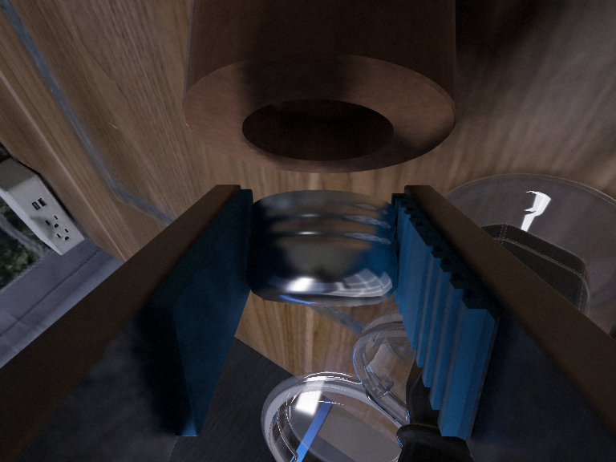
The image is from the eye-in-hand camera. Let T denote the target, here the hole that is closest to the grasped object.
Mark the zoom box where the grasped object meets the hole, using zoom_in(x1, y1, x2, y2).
zoom_in(180, 0, 550, 370)
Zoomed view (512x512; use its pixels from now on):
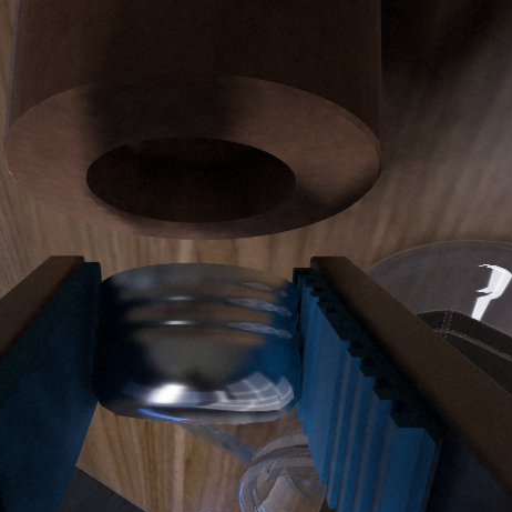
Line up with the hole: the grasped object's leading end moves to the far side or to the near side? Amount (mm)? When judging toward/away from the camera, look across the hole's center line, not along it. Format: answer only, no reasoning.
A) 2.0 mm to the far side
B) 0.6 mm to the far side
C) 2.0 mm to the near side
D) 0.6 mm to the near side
C
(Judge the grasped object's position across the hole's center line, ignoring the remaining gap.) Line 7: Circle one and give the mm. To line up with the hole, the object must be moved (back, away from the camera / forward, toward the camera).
Forward, toward the camera, 2.0 mm
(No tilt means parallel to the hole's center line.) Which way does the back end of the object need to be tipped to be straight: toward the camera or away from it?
The back end needs to be tipped away from the camera.
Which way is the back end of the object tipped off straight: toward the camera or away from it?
The back end is tipped toward the camera.
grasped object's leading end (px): [197, 297]
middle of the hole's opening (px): [190, 189]
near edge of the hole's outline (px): [190, 137]
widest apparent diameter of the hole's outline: 210 px
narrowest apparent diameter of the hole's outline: 85 px
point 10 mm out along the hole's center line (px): [188, 246]
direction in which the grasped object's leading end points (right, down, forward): [0.04, -0.97, 0.23]
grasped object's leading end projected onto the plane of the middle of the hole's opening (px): [201, 194]
